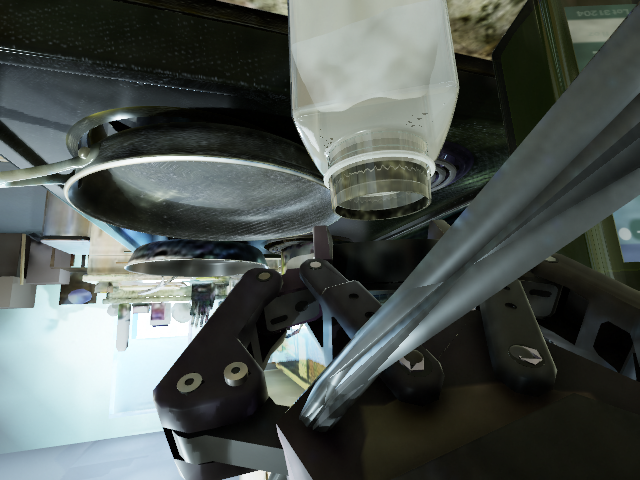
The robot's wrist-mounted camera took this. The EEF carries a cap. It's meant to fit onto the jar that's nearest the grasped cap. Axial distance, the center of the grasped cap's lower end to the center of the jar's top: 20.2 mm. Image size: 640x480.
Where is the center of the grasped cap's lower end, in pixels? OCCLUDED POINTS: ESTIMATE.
(384, 244)
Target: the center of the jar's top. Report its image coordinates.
(380, 207)
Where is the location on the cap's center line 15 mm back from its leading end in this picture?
(386, 276)
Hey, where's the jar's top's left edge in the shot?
(332, 212)
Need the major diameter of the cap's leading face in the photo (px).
122 px
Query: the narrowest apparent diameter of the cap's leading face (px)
7 px
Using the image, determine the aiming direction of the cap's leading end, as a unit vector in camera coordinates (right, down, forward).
[-0.04, -1.00, 0.08]
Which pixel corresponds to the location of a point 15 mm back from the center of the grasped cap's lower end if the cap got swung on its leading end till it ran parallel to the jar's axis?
(387, 276)
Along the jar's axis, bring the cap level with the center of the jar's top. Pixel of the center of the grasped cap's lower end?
(380, 202)
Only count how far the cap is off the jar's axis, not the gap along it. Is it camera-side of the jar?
Yes.
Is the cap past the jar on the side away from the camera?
No
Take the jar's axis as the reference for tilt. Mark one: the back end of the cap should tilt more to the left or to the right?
right
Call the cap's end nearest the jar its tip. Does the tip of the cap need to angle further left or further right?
Further left
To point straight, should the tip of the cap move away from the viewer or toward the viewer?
away
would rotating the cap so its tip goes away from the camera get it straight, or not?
yes
